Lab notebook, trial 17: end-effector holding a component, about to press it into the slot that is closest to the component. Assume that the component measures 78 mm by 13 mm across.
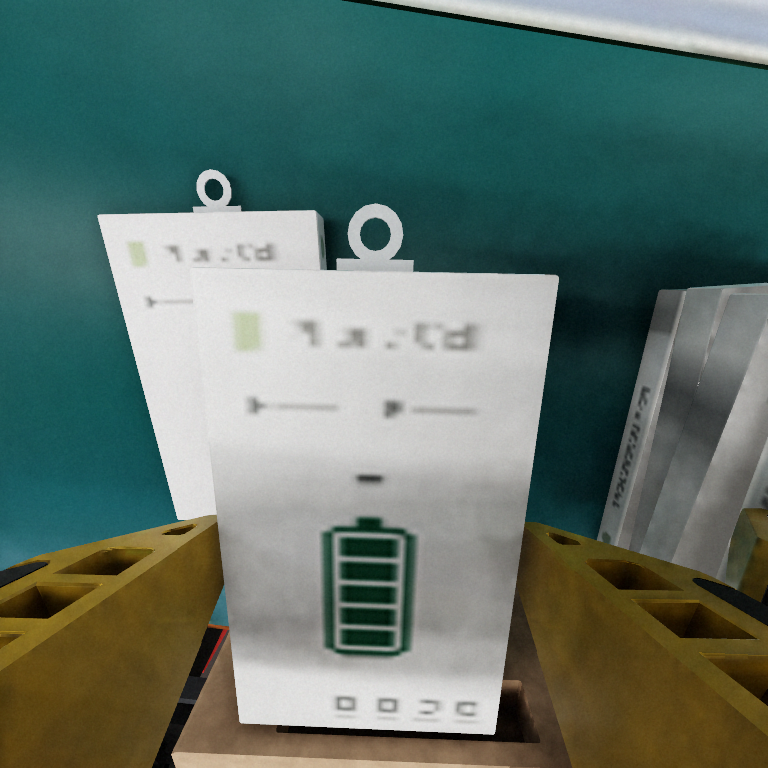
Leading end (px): (367, 703)
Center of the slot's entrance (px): (405, 704)
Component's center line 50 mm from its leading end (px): (369, 574)
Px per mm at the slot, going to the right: 3.1
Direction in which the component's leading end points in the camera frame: [-0.02, 0.97, 0.22]
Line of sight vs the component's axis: 31.2°
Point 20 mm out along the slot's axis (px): (407, 663)
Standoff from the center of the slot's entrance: 2 mm
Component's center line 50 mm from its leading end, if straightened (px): (364, 587)
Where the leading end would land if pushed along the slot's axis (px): (367, 706)

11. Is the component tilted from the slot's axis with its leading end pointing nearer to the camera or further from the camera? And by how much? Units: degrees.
Nearer, 5.0°

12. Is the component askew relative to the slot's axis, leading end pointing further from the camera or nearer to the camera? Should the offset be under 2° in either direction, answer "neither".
Nearer

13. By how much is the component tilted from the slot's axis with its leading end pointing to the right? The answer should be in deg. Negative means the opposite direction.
-1.2

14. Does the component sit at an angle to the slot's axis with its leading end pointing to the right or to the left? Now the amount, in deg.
Left, 1.2°

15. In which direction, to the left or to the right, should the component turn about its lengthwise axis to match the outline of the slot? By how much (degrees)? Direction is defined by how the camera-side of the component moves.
Left, 0.4°

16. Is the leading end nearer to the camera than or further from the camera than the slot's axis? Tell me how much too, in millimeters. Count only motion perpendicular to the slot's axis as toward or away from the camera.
Nearer, 1 mm

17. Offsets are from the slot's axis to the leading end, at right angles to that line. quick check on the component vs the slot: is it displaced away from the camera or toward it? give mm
toward the camera, 1 mm
